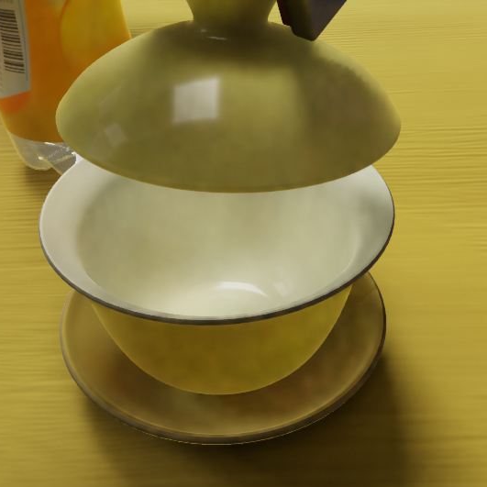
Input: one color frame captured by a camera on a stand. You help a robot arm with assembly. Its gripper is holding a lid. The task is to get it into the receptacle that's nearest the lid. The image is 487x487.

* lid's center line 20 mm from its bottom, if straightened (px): (224, 20)
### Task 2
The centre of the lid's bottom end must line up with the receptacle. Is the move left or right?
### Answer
left
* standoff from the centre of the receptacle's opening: 2.72 cm
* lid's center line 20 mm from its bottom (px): (230, 18)
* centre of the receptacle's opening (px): (216, 198)
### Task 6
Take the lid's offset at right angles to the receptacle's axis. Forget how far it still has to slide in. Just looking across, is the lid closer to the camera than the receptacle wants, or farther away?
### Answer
closer
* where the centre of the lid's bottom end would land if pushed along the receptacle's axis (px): (232, 212)
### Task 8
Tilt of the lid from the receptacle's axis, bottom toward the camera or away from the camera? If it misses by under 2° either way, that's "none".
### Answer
toward
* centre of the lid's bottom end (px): (228, 111)
